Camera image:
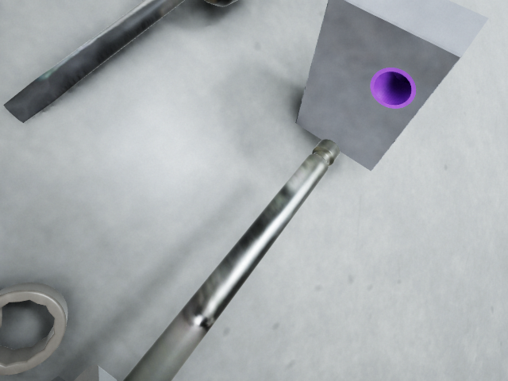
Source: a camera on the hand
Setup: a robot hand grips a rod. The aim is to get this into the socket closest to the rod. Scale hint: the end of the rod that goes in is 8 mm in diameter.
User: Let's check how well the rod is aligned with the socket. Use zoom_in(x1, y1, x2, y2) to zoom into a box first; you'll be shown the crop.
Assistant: zoom_in(250, 50, 460, 260)
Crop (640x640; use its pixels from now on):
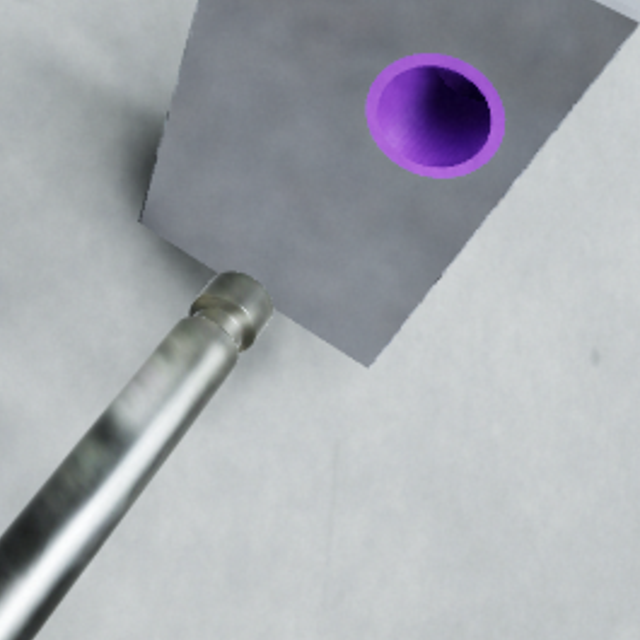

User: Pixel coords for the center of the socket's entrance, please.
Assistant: (432, 118)

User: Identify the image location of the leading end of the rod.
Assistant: (241, 299)

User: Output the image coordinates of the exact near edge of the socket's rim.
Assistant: (467, 77)

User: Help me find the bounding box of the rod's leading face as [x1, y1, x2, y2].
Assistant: [209, 269, 275, 327]

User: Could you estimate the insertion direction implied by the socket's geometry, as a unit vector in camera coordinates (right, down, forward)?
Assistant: [0.63, -0.68, 0.38]

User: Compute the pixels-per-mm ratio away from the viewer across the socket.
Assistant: 8.7

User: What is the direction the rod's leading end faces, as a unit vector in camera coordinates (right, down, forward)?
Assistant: [0.58, -0.65, 0.49]

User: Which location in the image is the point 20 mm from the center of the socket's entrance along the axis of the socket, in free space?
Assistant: (336, 235)

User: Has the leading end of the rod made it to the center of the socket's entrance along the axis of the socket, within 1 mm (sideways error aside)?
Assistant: no

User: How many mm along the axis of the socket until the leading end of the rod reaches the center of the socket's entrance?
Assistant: 19.2 mm

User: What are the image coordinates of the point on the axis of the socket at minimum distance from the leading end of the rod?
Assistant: (340, 230)

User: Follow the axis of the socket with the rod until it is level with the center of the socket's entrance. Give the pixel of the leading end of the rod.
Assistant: (325, 199)

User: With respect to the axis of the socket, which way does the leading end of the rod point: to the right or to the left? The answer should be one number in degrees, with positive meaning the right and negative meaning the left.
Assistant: -2

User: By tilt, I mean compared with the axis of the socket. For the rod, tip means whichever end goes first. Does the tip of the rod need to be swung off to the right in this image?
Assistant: Yes.

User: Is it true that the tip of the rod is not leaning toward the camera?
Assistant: Yes

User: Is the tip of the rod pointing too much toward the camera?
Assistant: No

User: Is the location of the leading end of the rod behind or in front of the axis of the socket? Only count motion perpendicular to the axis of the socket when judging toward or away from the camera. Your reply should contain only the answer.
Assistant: behind

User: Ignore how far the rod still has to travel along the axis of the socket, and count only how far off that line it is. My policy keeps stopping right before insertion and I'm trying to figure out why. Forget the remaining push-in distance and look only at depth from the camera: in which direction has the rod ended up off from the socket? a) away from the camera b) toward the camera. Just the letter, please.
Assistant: a

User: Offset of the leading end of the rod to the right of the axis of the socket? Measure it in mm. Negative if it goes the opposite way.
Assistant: -3.3

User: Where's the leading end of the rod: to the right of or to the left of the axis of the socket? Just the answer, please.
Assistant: left
